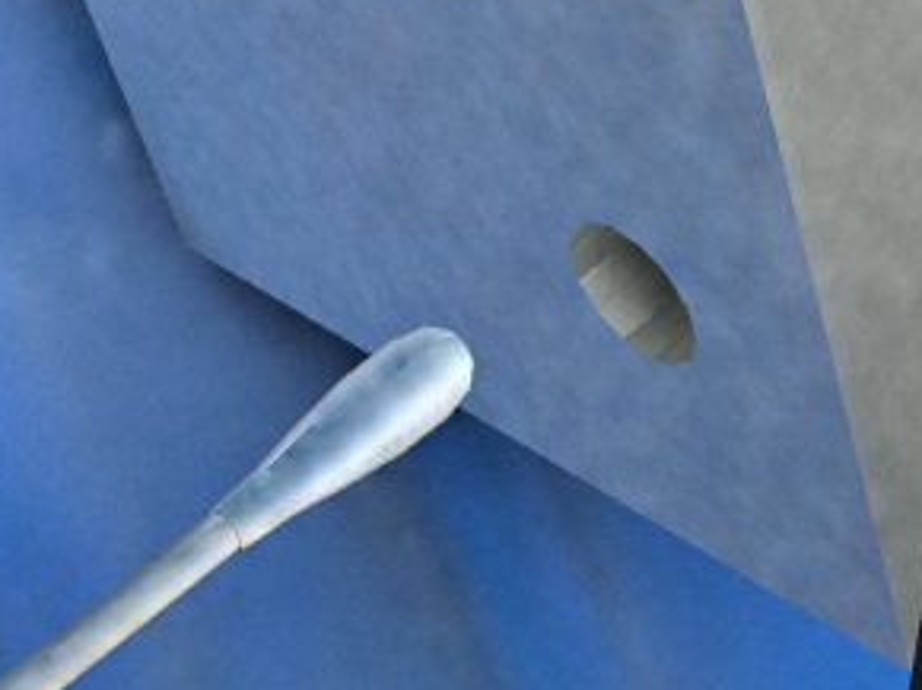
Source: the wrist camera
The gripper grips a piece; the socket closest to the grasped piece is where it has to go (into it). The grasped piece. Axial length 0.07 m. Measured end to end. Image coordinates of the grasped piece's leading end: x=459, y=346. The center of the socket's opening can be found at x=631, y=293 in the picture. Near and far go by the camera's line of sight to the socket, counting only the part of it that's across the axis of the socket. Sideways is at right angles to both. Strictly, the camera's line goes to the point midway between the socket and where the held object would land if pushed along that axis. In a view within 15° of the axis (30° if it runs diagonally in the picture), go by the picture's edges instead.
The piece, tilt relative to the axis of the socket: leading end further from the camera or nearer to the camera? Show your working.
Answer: If it were straight, the piece would be seen about 68° from end-on
It's seen about 65° from end-on
Its tail end leans 68 - 65 = 3° nearer to the camera, so its leading end points further from the camera
=> further
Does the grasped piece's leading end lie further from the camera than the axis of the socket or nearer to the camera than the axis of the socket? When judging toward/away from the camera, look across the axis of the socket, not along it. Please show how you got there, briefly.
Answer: Leading end at x=459, y=346, socket at x=631, y=293
Gap along the axis ≈ 11.4 mm
Pushed straight in, it lands at x=624, y=216
Its miss has a component of 43.3 px nearer to the camera
Scale that way ≈ 8.76 px/mm
Offset = 43.3 / 8.76 = 4.9 mm
=> nearer
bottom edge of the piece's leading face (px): x=485, y=378
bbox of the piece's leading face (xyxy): [431, 312, 488, 380]
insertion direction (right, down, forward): [0.75, -0.51, 0.42]
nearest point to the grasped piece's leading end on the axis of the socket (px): x=471, y=422
